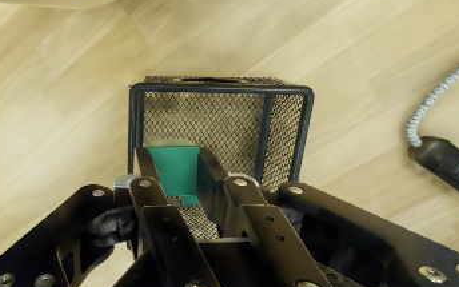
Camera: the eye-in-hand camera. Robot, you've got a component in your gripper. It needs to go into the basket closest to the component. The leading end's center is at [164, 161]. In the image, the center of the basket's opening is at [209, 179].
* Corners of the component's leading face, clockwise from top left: [142, 139], [187, 138], [185, 183], [142, 183]
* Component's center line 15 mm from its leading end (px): [169, 167]
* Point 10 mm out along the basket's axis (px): [212, 186]
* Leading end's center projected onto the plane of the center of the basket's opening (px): [164, 155]

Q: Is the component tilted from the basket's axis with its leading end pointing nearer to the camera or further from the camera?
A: Further

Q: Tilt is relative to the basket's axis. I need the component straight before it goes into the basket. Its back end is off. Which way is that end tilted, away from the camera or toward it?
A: Toward the camera.

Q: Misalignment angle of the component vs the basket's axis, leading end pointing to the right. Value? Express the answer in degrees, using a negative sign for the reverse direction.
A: -11

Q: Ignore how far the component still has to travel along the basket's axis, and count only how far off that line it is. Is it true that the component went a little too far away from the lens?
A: No

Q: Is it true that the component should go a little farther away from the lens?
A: Yes
